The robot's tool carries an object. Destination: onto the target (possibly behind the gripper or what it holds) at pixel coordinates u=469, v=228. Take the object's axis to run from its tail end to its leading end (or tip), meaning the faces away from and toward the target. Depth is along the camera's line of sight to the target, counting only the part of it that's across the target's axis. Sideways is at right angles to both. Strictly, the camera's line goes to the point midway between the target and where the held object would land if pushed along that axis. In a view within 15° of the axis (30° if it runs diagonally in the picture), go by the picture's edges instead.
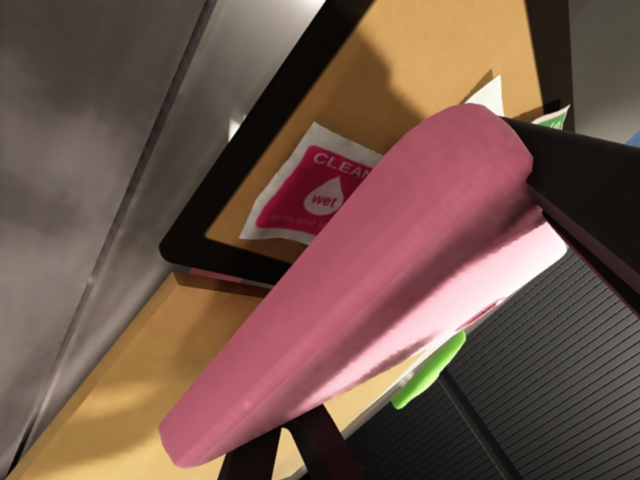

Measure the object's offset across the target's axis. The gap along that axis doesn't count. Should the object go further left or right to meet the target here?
right
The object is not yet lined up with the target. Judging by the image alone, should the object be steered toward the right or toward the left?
Toward the right
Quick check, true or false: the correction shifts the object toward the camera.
False
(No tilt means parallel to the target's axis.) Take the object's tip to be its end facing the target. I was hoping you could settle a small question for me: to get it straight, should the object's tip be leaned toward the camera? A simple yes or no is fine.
No
